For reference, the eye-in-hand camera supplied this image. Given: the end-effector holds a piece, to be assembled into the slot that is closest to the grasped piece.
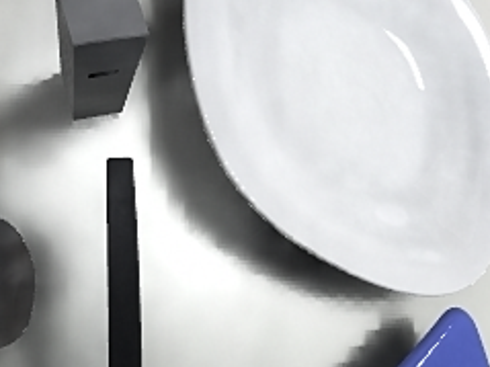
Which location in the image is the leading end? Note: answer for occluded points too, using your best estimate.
(119,157)
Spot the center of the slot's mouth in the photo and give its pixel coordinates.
(103,73)
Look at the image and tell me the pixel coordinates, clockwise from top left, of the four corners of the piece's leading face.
(105,157), (132,155), (133,158), (106,159)
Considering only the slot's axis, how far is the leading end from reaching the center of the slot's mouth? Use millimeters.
32.4 mm
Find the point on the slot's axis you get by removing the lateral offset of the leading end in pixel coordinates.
(125,160)
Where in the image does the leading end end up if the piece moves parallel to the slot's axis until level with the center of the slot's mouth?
(96,68)
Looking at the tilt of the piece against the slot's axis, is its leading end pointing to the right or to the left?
Right
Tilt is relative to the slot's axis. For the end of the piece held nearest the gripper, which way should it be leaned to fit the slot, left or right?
right
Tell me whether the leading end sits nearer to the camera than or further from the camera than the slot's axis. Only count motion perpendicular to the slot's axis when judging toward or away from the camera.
Nearer
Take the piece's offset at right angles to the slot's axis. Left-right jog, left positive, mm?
-1.6 mm
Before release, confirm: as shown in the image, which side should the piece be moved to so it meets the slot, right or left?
Right
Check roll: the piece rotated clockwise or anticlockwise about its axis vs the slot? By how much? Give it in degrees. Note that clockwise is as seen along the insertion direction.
Can't tell exactly from this view: somewhere between 4 degrees anticlockwise and 38 degrees anticlockwise. I'd look again from closer, or from another side.
